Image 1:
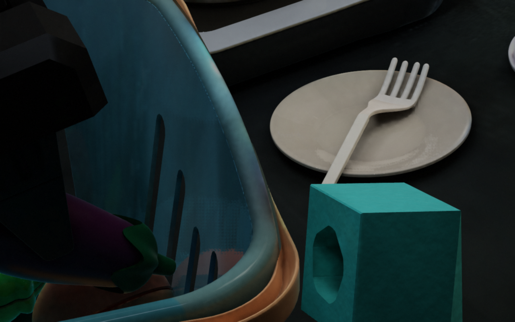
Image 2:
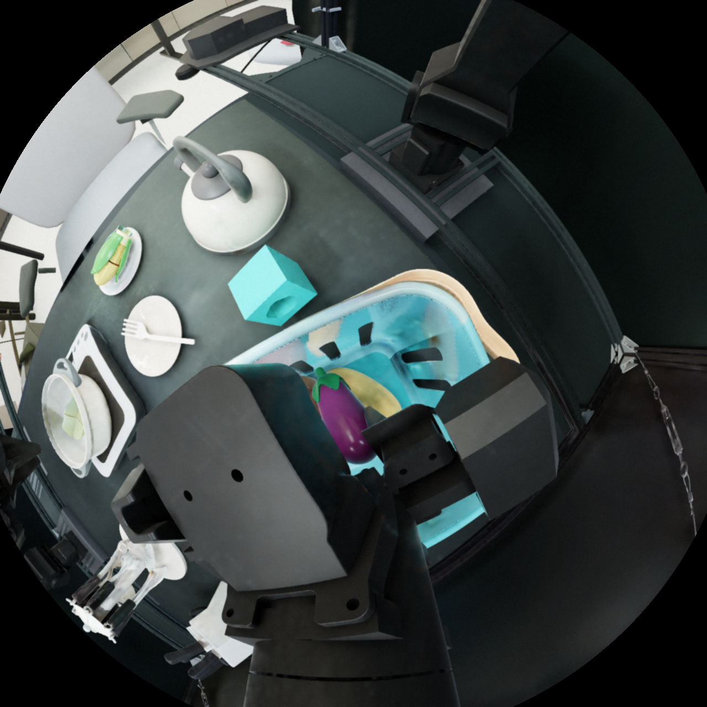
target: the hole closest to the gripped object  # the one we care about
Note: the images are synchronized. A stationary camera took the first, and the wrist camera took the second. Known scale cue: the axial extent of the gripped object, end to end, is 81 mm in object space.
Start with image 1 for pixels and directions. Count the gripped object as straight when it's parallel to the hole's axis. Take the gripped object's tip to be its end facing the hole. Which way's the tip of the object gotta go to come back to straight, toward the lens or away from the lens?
Toward
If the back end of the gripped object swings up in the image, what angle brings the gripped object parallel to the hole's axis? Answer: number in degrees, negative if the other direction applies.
-15
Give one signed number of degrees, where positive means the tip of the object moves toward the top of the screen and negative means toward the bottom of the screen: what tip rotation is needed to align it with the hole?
15
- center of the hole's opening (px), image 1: (327, 264)
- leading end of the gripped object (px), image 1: (173, 268)
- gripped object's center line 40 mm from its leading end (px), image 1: (76, 242)
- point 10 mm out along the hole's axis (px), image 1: (303, 265)
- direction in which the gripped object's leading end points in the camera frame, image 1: [0.85, 0.26, 0.46]
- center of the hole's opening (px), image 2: (282, 307)
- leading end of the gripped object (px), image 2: (318, 368)
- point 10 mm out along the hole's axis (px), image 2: (287, 316)
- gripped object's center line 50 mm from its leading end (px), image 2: (347, 423)
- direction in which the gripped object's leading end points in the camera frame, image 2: [-0.47, -0.74, 0.48]
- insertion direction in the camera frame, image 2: [-0.54, -0.82, 0.20]
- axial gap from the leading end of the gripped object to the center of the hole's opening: 62.3 mm
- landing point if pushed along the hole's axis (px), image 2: (281, 307)
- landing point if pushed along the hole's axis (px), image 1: (327, 263)
